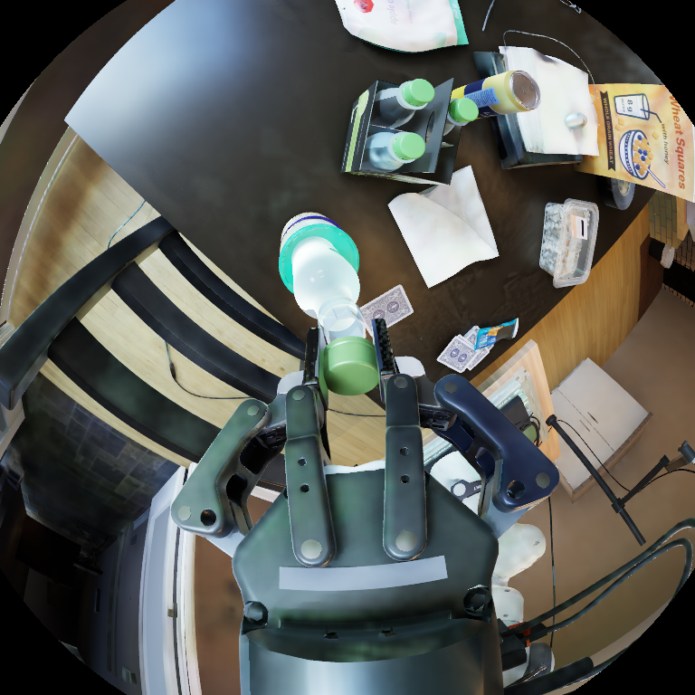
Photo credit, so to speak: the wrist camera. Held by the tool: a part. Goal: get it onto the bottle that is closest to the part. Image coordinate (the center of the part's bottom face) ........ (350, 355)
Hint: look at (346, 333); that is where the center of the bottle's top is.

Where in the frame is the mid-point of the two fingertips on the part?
(348, 337)
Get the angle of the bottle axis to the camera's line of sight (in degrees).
32 deg
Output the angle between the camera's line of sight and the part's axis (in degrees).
49 deg
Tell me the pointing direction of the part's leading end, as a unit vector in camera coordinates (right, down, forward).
[-0.04, -0.73, 0.68]
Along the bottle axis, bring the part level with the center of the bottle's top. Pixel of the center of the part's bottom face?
(345, 343)
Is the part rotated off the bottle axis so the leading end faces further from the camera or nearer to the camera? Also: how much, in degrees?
Nearer, 10 deg
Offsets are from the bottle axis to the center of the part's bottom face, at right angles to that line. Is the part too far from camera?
Yes
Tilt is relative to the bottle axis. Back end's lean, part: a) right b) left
b
